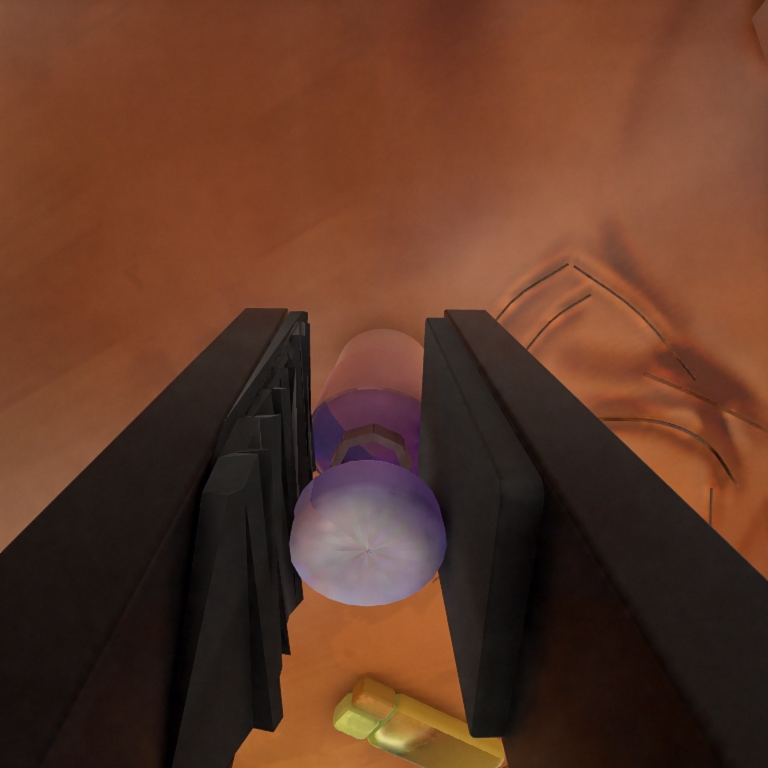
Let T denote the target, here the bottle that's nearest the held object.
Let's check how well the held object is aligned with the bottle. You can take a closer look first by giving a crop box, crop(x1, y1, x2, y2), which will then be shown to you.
crop(240, 280, 530, 570)
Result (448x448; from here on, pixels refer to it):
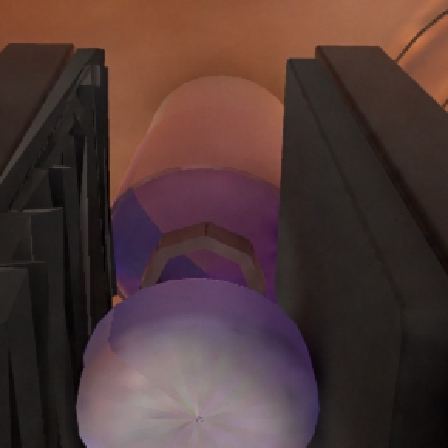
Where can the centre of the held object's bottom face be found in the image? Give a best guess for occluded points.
(197, 363)
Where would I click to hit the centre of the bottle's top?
(202, 292)
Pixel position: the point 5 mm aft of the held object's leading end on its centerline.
(197, 399)
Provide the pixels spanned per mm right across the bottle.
9.2
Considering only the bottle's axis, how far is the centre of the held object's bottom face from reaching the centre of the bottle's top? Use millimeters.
21 mm
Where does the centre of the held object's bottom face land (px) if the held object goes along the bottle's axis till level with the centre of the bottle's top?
(213, 246)
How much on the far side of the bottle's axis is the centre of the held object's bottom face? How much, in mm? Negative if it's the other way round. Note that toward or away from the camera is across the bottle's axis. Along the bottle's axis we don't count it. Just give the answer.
-6
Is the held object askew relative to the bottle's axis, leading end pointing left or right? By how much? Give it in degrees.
4.7 deg left
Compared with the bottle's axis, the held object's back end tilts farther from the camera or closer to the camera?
Closer
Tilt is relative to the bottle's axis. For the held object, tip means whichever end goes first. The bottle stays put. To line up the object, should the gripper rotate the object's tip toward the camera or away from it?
Rotate the tip 4.4° toward the camera.
